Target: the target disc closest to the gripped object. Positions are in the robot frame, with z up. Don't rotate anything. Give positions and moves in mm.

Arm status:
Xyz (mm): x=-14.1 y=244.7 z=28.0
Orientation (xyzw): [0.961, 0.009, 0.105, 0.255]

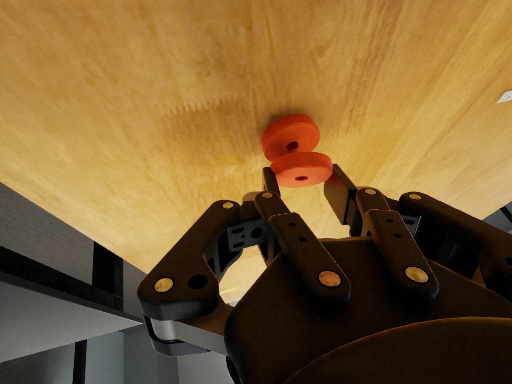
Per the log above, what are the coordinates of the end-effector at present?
x=-14.1 y=244.7 z=28.0
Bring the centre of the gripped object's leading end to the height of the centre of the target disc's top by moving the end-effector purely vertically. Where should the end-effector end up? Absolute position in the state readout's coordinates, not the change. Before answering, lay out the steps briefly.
Now at x=-14.1 y=244.7 z=28.0
Move by x=0.0 y=0.0 z=-13.2
x: -14.1 + 0.0 = -14.1
y: 244.7 + 0.0 = 244.7
z: 28.0 - 13.2 = 14.8
=> x=-14.1 y=244.7 z=14.8
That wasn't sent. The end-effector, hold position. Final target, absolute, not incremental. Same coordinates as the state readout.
x=-14.1 y=244.7 z=28.0
